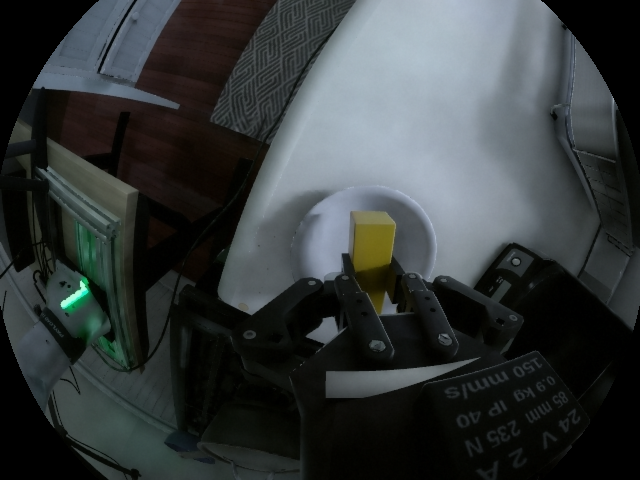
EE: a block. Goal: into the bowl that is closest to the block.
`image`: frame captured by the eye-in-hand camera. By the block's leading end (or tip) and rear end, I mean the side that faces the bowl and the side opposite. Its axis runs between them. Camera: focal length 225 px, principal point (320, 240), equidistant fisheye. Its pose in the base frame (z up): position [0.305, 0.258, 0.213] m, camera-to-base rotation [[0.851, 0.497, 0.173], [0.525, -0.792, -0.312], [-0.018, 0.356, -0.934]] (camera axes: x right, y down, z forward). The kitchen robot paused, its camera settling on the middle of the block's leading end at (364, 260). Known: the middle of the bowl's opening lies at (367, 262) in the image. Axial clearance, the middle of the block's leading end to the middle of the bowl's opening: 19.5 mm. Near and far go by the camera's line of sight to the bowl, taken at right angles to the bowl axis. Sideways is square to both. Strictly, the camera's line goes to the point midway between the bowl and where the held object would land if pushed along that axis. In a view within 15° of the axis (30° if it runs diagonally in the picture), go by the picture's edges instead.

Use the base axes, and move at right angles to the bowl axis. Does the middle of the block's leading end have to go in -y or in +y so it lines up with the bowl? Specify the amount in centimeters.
-y, 0.6 cm

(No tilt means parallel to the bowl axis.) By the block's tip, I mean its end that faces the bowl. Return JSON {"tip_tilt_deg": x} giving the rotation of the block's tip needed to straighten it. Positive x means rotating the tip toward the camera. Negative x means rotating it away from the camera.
{"tip_tilt_deg": -3}

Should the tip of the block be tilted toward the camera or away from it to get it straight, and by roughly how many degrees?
Away from the camera, 3°

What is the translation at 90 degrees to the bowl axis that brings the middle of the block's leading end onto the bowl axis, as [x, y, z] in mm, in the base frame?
[12.1, -6.1, 0.0]

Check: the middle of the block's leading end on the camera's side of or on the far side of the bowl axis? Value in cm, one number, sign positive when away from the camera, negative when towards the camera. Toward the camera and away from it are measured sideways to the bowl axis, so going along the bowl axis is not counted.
-1.3

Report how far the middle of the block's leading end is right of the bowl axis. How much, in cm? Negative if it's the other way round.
-0.2

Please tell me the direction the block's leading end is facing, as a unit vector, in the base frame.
[-0.03, 0.03, -1.00]

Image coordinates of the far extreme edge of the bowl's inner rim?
(385, 313)

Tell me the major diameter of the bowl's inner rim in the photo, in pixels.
140 px

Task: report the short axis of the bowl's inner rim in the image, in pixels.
124 px

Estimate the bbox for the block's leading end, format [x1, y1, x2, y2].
[344, 210, 385, 301]

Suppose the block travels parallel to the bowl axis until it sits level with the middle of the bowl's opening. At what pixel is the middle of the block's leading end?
(360, 250)
